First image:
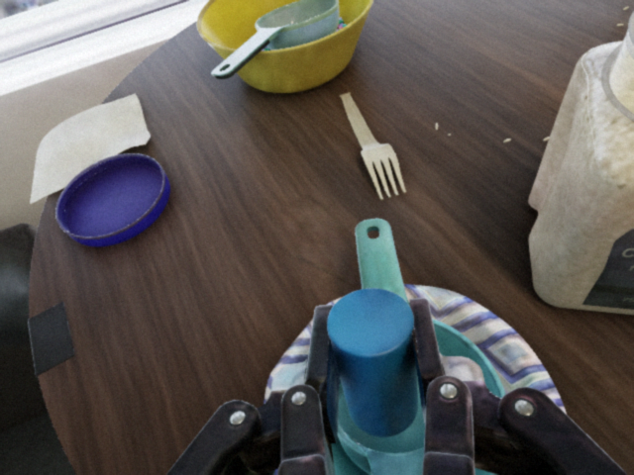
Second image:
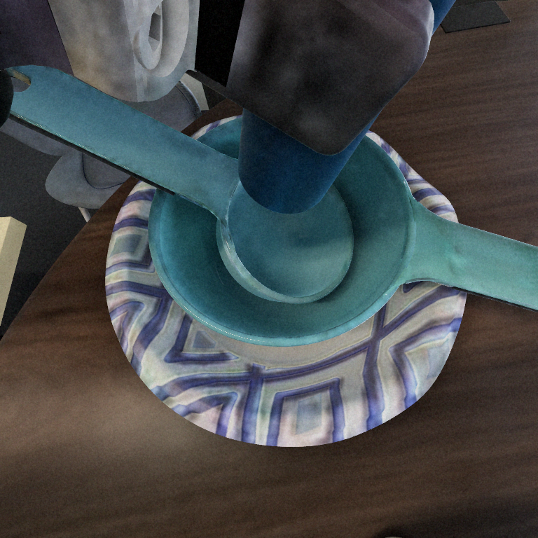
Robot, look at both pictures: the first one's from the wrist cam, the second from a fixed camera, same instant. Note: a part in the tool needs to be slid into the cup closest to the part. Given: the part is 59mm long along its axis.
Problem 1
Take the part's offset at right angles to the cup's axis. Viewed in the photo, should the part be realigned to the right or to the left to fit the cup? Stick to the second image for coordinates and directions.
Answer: Left
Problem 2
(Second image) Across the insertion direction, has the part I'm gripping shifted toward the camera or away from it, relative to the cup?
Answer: It has shifted away from the camera.
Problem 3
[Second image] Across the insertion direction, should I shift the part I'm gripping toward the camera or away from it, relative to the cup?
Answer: I should shift it toward the camera.
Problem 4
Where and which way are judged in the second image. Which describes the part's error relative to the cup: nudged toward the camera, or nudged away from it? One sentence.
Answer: It's nudged away from the camera.
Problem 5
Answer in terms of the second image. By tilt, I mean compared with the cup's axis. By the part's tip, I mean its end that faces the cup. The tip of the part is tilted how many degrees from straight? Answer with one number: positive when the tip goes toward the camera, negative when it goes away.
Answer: -3°
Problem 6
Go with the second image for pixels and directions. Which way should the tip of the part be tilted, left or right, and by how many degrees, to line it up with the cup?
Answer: Right, 12 degrees
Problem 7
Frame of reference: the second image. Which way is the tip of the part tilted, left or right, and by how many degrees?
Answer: Left, 12 degrees
